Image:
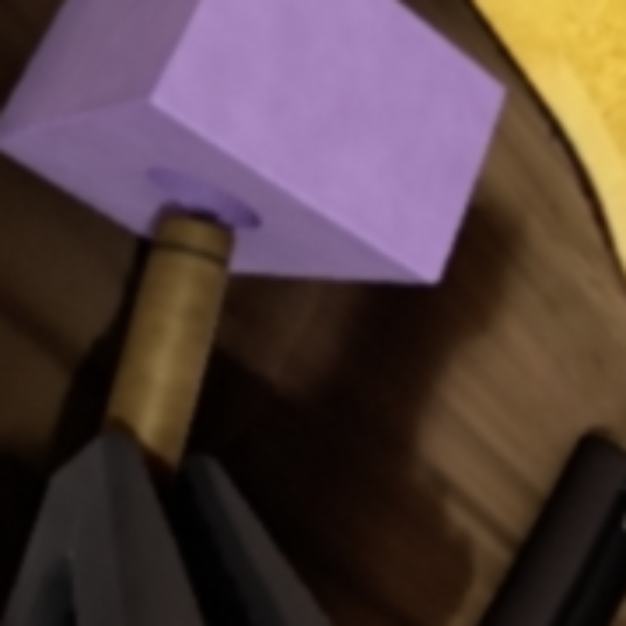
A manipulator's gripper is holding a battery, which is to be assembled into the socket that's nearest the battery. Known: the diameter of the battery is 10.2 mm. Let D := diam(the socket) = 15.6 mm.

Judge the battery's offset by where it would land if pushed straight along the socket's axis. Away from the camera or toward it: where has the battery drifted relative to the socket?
Away from it
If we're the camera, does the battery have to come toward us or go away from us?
toward us
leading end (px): (200, 218)
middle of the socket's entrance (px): (203, 198)
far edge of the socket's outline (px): (197, 212)
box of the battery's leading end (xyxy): [162, 204, 238, 230]
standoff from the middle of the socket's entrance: 1.3 mm
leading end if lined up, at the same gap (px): (199, 207)
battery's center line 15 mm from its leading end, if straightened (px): (150, 322)
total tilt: 10°
